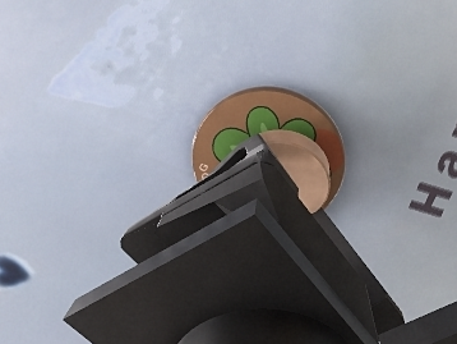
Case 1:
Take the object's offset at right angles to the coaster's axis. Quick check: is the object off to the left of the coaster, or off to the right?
It's off to the right.
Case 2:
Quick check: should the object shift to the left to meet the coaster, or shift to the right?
It should shift to the left.
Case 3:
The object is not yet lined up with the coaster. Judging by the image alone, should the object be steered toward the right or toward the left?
Toward the left
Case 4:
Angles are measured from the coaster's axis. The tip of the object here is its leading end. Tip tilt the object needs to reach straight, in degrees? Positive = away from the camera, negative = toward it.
+7°
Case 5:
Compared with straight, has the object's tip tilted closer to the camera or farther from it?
Closer to the camera.
